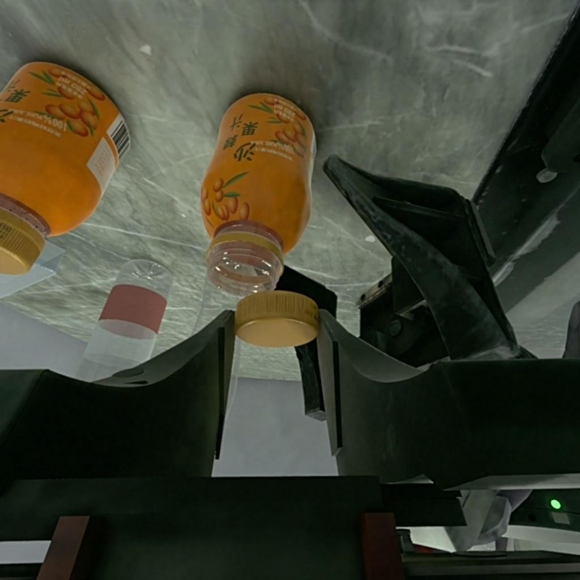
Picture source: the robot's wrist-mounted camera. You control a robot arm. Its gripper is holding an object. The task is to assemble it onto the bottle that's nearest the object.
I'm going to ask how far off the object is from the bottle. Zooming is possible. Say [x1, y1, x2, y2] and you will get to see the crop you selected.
[150, 120, 410, 380]
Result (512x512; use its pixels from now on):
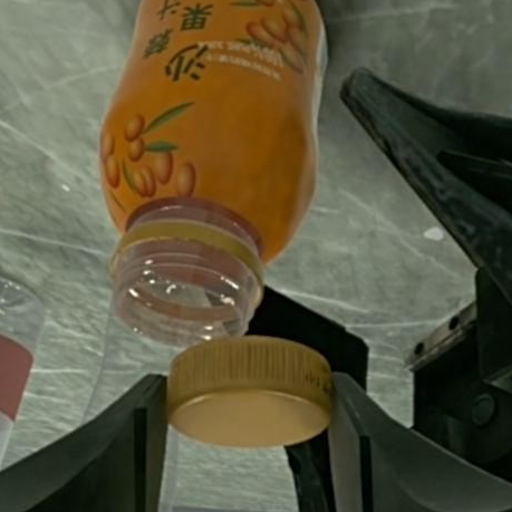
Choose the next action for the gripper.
Swing the object's back end 5° left, pivoting on its leading end. Move the object 19.4 mm left and 0.9 mm closer to the camera. Then push it straight on.
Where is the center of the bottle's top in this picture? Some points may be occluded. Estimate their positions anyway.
(180, 318)
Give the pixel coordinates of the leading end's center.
(249, 374)
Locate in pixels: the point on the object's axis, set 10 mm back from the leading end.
(249, 412)
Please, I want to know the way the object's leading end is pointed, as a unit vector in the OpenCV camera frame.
[-0.01, -0.87, 0.49]
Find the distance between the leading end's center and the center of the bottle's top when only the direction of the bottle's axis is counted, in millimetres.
12.5 mm
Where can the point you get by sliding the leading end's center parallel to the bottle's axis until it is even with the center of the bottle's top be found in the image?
(254, 331)
